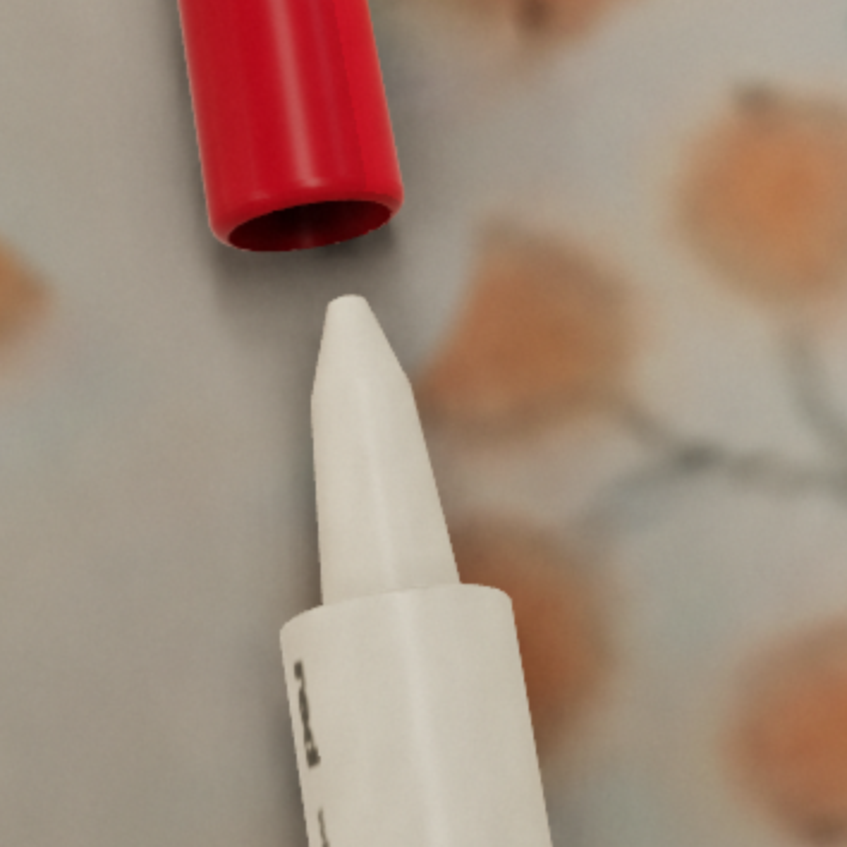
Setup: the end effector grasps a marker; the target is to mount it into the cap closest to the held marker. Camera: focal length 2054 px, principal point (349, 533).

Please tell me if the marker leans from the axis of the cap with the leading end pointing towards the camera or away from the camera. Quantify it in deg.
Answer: away, 8.4°

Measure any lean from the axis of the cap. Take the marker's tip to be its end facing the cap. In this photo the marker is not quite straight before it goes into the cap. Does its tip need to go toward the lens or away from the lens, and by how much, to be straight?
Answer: Toward the lens, 8.4°

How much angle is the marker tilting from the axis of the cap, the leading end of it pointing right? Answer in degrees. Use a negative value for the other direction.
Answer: 0.8

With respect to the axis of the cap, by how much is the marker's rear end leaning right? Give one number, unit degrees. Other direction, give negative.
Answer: -0.8

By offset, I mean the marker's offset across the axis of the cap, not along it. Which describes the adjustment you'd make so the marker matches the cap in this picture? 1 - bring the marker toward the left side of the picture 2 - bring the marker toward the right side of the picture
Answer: 1

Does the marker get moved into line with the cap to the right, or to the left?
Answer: left

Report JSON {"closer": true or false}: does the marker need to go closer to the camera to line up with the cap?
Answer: {"closer": false}

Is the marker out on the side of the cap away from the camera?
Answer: No

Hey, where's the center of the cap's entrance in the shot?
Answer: (309, 226)

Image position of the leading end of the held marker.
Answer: (346, 301)

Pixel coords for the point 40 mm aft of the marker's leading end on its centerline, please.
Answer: (422, 794)

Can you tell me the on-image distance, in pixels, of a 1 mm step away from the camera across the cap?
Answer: 3.2

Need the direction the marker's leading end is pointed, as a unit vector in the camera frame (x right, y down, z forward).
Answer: [-0.14, -0.95, 0.26]

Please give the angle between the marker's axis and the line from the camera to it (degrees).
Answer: 68.5°

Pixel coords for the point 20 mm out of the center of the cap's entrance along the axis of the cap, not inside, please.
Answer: (349, 462)

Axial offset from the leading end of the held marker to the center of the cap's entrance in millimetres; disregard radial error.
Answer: 7.7 mm

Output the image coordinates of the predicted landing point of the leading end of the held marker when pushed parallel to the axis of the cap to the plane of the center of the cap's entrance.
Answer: (331, 208)
